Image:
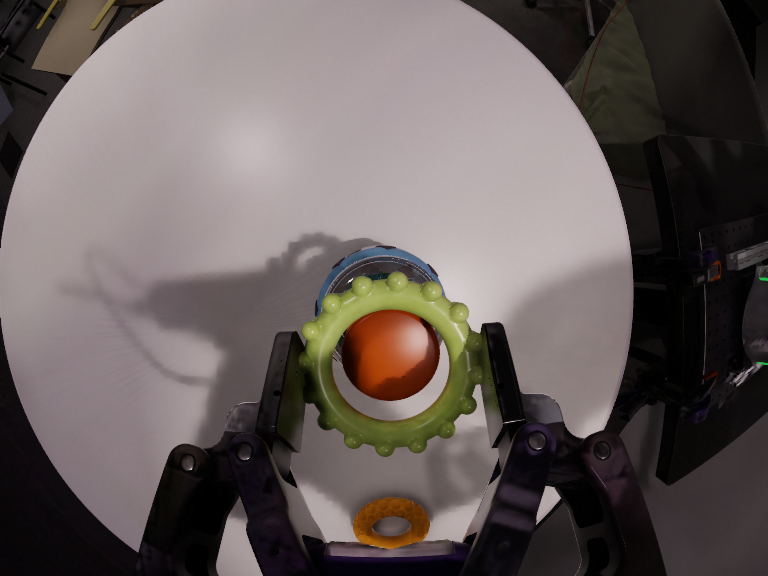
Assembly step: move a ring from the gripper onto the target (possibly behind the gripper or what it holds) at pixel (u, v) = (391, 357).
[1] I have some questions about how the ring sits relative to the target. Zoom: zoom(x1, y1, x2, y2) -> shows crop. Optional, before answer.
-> zoom(220, 220, 480, 480)
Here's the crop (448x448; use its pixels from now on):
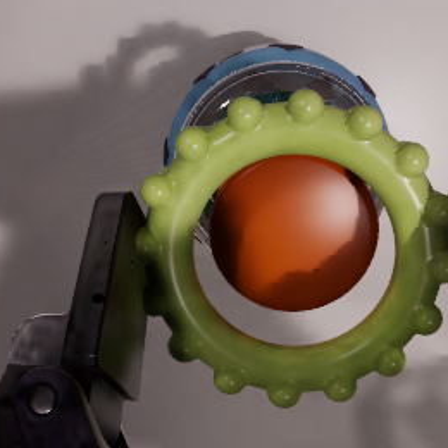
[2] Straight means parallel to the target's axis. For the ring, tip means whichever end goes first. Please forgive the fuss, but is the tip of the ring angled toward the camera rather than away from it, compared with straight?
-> No
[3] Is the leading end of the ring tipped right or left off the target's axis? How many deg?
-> Right, 3°
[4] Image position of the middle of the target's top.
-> (295, 236)
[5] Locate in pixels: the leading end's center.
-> (295, 246)
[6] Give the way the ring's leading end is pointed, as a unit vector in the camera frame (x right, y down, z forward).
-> [0.03, -0.04, 1.00]
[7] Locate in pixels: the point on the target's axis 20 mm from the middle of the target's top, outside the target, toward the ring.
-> (300, 262)
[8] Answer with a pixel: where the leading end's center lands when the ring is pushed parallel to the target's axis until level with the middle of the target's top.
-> (293, 236)
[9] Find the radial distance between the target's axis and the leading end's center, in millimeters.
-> 0 mm
